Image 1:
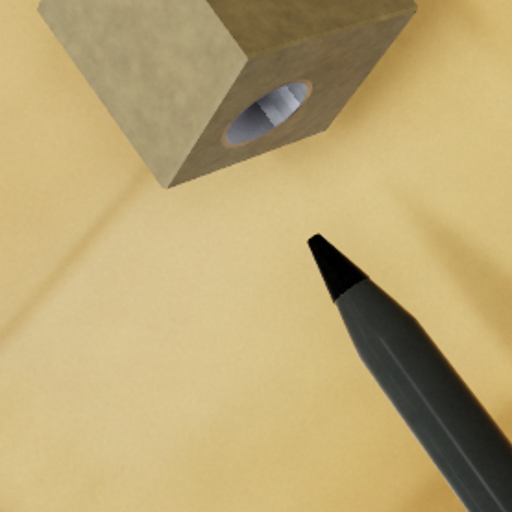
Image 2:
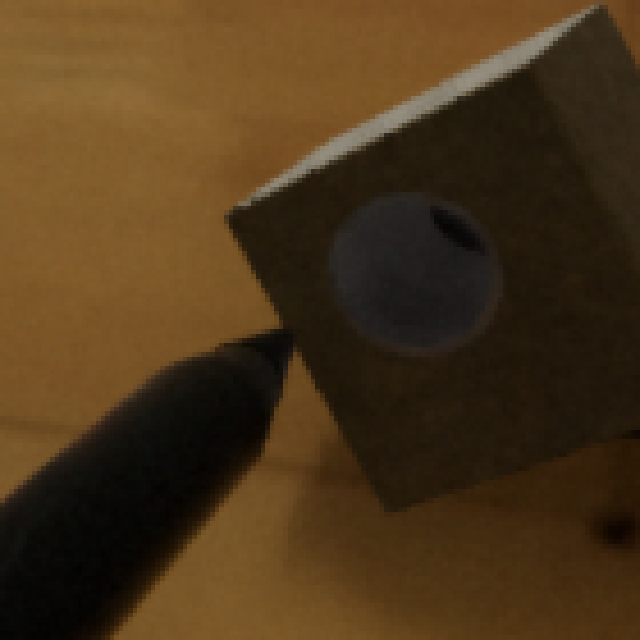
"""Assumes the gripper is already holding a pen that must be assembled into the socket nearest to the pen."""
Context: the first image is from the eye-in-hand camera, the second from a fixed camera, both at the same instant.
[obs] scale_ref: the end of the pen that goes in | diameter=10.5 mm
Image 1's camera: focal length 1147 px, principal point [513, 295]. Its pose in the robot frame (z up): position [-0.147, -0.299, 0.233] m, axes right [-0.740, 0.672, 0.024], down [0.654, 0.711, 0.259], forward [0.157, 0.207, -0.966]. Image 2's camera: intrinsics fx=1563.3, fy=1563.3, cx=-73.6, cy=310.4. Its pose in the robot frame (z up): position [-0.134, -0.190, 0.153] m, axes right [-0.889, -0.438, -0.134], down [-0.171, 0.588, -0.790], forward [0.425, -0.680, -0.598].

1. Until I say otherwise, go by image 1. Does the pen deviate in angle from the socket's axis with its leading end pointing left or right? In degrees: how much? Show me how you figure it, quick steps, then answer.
Leading end at [312, 237]
30 mm back along its center line: [435, 403]
If it were straight, that would be at [432, 405]
The difference has a component of 3.2 px right
At about 7.02 px/mm, that's 3.2 / 7.02 = 0.5 mm
Its tail end leans asin(0.5 / 30) = 1° that way, so its leading end points left
=> left, 1 degree
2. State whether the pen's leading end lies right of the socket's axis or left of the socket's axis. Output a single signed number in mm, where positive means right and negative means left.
-5.1
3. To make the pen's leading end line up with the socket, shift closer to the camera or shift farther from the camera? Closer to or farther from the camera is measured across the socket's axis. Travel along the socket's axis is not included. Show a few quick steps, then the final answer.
Image 1: leading end at [312, 237], socket at [267, 113]
Image 2: leading end at [282, 339], socket at [412, 275]
Let g be the gap along the axis, d the offset away from image 1's camera, and s the offset to the right in image 1
s ≈ -5.1 mm
In image 1 it looks 18.0 mm out along the axis: 0.95 g + 0.32 d + 0.01 s = 18.0
In image 2 it looks 10.9 mm out along the axis: 0.4 g + 0.87 d - 0.29 s = 10.9
Solving: g = 18.2 mm, d = 2.5 mm
=> closer
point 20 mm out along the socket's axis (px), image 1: [346, 224]
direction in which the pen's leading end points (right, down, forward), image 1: [-0.60, -0.80, 0.07]
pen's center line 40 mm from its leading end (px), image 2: [70, 552]
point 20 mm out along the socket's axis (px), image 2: [342, 347]
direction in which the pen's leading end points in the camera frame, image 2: [0.52, -0.32, 0.79]
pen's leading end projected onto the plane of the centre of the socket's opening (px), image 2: [350, 276]
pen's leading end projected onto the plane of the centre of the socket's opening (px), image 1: [241, 138]
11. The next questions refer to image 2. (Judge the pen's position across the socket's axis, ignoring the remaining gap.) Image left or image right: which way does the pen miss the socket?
Image left
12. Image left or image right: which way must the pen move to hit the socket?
Image right
